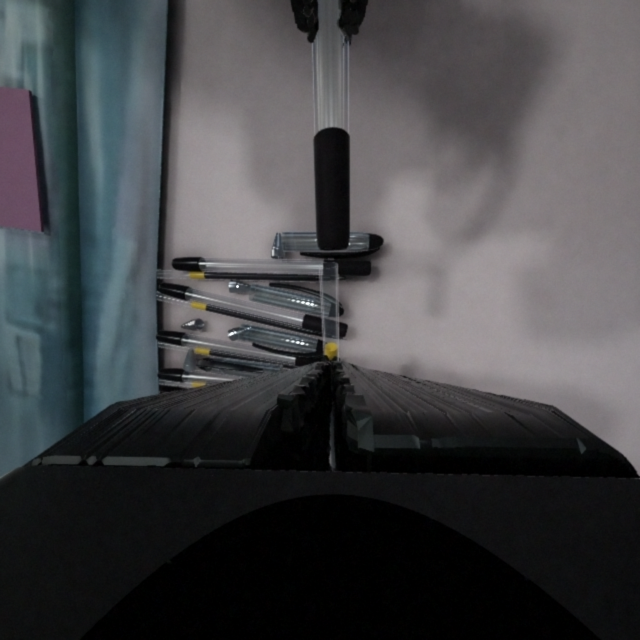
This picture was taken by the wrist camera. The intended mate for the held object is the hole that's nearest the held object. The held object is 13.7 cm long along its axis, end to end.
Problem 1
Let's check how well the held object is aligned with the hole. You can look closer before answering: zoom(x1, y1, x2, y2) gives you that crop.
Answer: zoom(230, 230, 380, 380)
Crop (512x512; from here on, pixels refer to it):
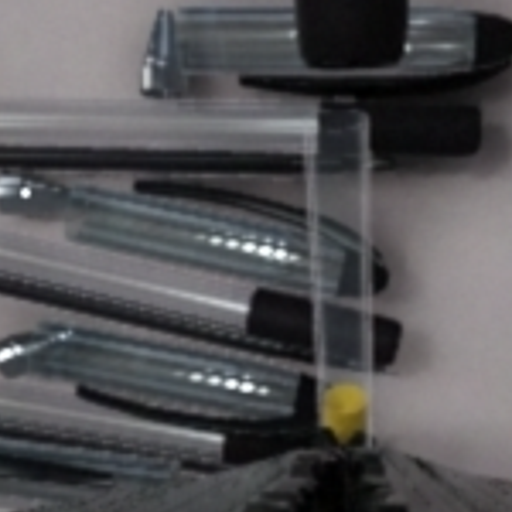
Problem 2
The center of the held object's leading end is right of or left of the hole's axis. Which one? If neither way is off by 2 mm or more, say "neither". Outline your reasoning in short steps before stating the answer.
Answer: Leading end at (336, 119), hole at (352, 64)
Gap along the axis ≈ 4.5 mm
Pushed straight in, it lands at (334, 65)
Its miss has a component of 18.2 px left
Scale that way ≈ 11.91 px/mm
Offset = 18.2 / 11.91 = 1.5 mm
Answer: neither
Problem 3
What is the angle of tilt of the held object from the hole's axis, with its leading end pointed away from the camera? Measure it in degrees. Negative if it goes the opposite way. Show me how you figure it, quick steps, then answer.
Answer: If it were straight, the held object would be seen about 91° from end-on
It's seen about 111° from end-on
Its tail end leans 111 - 91 = 20° away from the camera, so its leading end points towards the camera
Answer: -20
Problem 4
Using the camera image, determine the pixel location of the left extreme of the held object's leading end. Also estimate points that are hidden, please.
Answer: (303, 120)
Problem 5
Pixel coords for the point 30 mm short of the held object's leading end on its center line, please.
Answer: (344, 391)
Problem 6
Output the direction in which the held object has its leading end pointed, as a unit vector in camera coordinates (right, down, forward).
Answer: [-0.05, -0.83, -0.55]
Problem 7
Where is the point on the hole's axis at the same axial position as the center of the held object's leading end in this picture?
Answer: (354, 118)
